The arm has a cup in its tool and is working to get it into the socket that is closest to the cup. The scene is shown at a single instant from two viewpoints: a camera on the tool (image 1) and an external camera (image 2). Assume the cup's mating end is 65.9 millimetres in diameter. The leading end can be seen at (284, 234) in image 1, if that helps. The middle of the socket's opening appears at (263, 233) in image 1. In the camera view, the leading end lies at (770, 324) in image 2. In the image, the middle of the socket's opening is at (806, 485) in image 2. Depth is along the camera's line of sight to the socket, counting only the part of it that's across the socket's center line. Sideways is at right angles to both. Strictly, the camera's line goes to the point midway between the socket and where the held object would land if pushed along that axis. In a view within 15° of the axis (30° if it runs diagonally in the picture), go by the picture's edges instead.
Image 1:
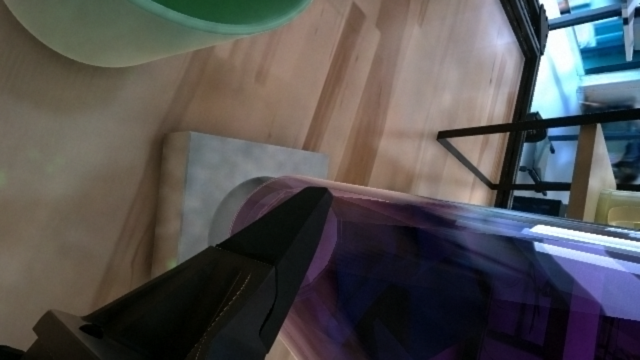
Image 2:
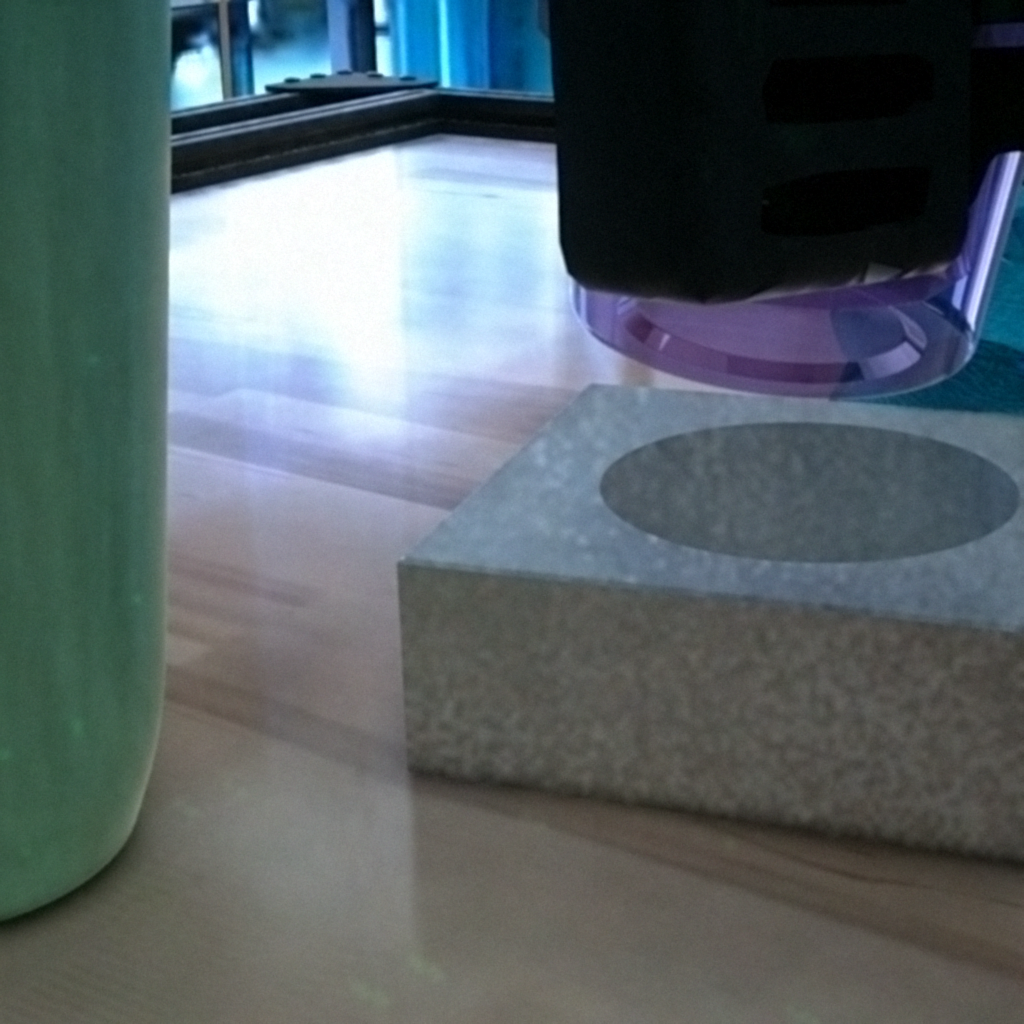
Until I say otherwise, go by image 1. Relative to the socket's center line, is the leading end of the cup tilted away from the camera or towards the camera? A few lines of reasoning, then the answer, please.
Leading end at (284, 234)
50 mm back along its center line: (353, 275)
If it were straight, that would be at (361, 259)
The difference has a component of 2.3 px towards the camera
At about 1.58 px/mm, that's 2.3 / 1.58 = 1.5 mm
Its rear end leans asin(1.5 / 50) = 2° that way, so its leading end points away from the camera
Answer: away

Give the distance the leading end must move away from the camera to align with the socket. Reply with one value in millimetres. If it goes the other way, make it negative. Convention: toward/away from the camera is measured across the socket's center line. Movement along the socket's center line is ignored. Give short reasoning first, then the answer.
Image 1: leading end at (284, 234), socket at (263, 233)
Image 2: leading end at (770, 324), socket at (806, 485)
Let g be the gap along the axis, d the offset away from image 1's camera, and s the offset downward in image 1
s ≈ -3.1 mm
In image 1 it looks 10.2 mm out along the axis: 0.58 g + 0.81 d + 0.01 s = 10.2
In image 2 it looks 24.7 mm out along the axis: 0.94 g + 0.3 d - 0.15 s = 24.7
Solving: g = 28.2 mm, d = -7.6 mm
Answer: +7.6

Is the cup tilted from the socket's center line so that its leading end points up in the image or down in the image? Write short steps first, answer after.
Leading end at (284, 234)
50 mm back along its center line: (353, 275)
If it were straight, that would be at (361, 259)
The difference has a component of 17.9 px down in the image
At about 2.62 px/mm, that's 17.9 / 2.62 = 6.8 mm
Its rear end leans asin(6.8 / 50) = 8° that way, so its leading end points up in the image
Answer: up

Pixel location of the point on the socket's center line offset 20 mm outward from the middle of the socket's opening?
(283, 240)

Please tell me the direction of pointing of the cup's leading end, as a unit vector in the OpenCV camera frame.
[-0.61, -0.19, 0.77]

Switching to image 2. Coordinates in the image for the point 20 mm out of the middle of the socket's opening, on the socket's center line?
(810, 365)

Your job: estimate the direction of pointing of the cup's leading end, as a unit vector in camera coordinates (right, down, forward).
[-0.07, 0.89, 0.45]

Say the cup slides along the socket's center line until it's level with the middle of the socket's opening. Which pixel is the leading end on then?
(766, 495)

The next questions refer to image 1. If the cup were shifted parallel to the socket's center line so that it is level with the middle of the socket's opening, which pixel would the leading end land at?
(254, 225)
